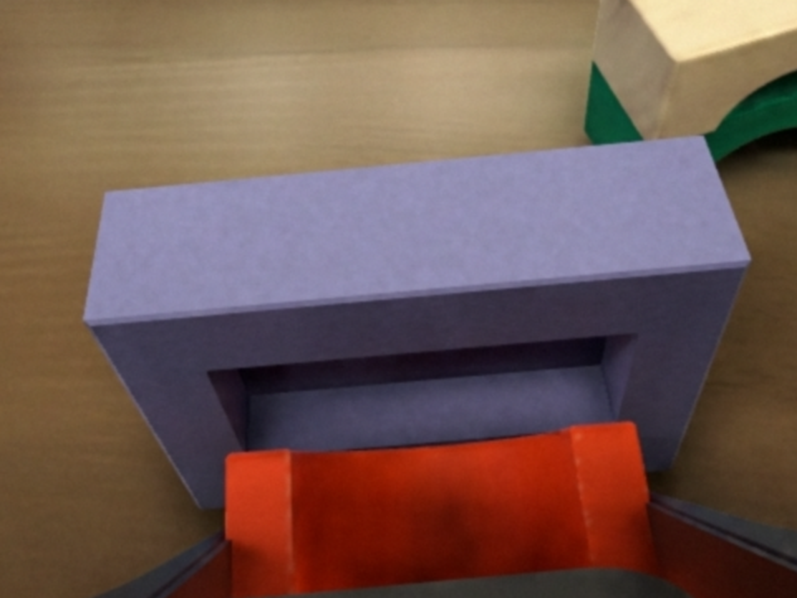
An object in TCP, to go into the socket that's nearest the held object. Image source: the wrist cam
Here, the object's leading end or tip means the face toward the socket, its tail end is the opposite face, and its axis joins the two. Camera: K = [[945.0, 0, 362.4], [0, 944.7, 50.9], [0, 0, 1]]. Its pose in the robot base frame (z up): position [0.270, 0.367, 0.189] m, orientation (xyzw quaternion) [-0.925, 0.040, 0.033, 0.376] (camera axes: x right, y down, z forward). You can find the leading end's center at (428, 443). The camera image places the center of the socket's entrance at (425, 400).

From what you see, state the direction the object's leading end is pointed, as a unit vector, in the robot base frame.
[0.01, 0.96, 0.29]
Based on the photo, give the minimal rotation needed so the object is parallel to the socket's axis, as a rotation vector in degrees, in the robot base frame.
[-17, 0, 1]
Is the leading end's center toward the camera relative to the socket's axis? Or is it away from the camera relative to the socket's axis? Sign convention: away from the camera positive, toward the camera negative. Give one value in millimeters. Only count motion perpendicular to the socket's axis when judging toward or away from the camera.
2
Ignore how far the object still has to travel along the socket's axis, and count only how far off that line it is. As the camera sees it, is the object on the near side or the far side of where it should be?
the far side
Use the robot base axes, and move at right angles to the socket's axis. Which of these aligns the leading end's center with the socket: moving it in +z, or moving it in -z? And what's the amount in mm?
+z, 2 mm
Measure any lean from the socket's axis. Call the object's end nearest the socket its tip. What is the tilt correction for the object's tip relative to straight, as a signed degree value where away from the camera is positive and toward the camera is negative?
+17°
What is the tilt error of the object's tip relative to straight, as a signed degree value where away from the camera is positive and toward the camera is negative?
-17°
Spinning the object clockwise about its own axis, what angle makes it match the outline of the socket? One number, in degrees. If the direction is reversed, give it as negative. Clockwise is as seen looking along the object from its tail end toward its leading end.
-1
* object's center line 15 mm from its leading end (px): (438, 550)
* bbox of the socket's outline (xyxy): [205, 332, 639, 458]
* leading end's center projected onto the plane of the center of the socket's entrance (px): (425, 406)
